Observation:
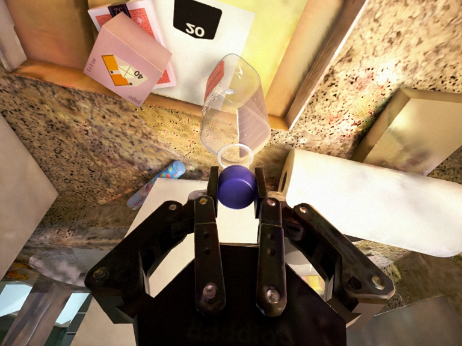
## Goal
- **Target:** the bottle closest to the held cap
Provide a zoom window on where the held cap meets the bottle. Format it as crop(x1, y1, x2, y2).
crop(180, 140, 280, 240)
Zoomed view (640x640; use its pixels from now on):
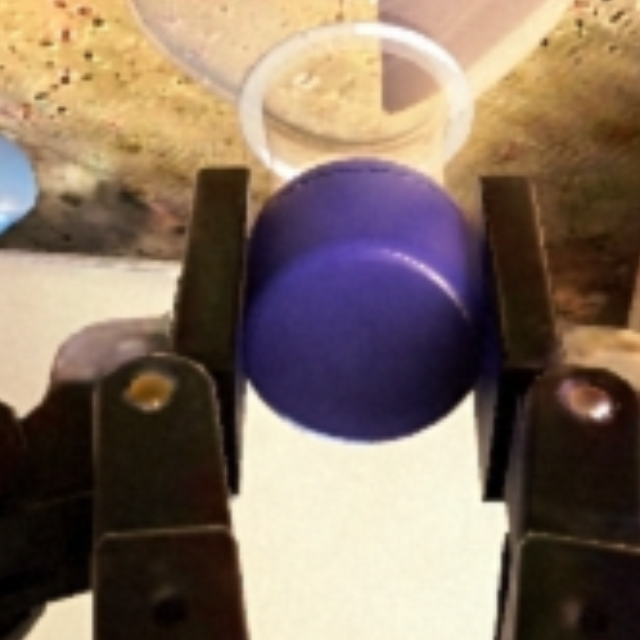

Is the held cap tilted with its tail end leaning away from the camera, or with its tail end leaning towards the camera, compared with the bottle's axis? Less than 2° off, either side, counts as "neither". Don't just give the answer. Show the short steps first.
If it were straight, the held cap would be seen about 50° from end-on
It's seen about 31° from end-on
Its tail end leans 50 - 31 = 19° towards the camera, so its leading end points away from the camera
Answer: towards

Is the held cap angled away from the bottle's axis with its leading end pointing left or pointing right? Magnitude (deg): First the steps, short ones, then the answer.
Leading end at (361, 255)
20 mm back along its center line: (362, 344)
If it were straight, that would be at (364, 384)
The difference has a component of 1.0 px left
At about 8.59 px/mm, that's 1.0 / 8.59 = 0.1 mm
Its tail end leans asin(0.1 / 20) = 0° that way
Answer: 0°
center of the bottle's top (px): (358, 211)
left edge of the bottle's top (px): (270, 213)
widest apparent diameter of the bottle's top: 174 px
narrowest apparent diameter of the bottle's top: 114 px
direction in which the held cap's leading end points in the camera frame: [0.01, -0.49, 0.87]
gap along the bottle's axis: 8.3 mm
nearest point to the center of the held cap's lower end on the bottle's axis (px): (359, 259)
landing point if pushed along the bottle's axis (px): (359, 206)
